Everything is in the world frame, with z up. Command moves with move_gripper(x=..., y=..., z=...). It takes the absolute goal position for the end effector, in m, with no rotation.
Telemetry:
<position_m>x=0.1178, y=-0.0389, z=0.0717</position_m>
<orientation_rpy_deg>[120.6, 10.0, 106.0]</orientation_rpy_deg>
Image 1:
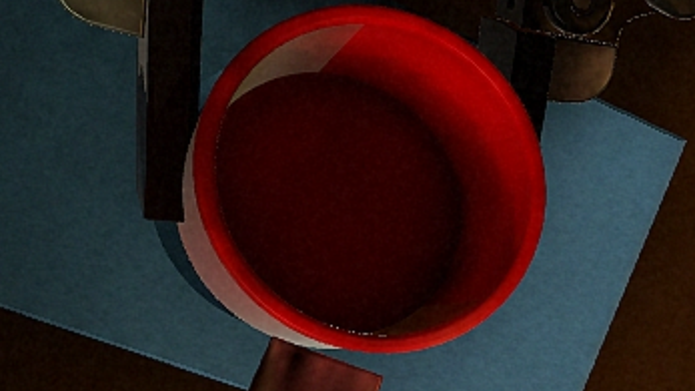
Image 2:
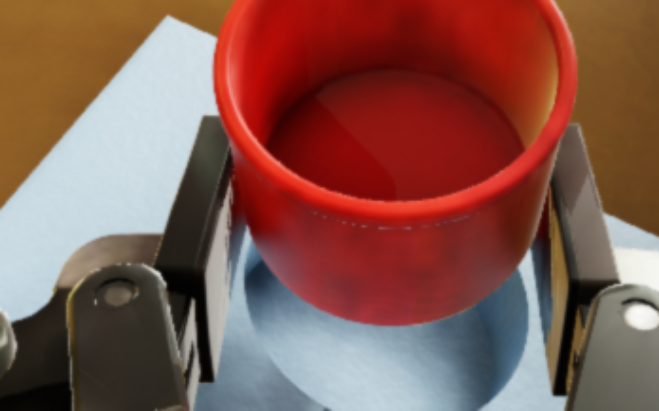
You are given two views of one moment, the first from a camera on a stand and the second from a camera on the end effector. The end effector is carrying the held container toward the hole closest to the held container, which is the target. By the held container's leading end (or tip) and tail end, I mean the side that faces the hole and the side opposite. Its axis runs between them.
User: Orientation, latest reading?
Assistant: [120.6, 10.0, 106.0]
